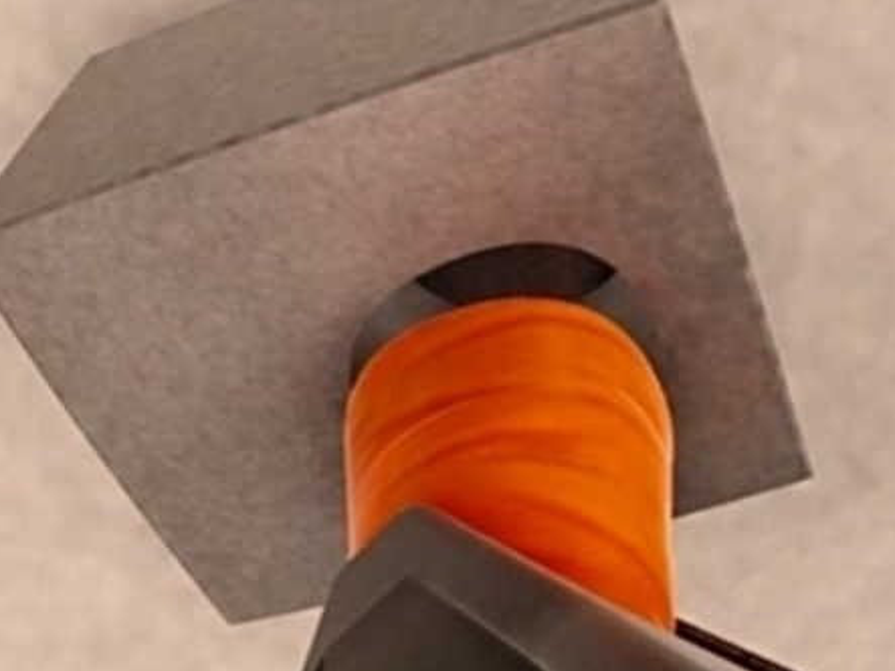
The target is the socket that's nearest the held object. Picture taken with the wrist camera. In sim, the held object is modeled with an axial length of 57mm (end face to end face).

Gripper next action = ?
It's lined up and straight, so push it straight in.
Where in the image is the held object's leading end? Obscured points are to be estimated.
(508, 417)
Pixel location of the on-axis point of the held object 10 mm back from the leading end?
(506, 490)
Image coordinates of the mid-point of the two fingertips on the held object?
(502, 592)
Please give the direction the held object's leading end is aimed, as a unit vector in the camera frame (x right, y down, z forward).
[-0.07, -0.50, 0.86]
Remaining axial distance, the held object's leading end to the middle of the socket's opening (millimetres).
5.8 mm
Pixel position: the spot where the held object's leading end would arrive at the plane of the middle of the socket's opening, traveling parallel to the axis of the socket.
(508, 380)
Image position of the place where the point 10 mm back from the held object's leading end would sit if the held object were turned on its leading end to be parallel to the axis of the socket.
(508, 488)
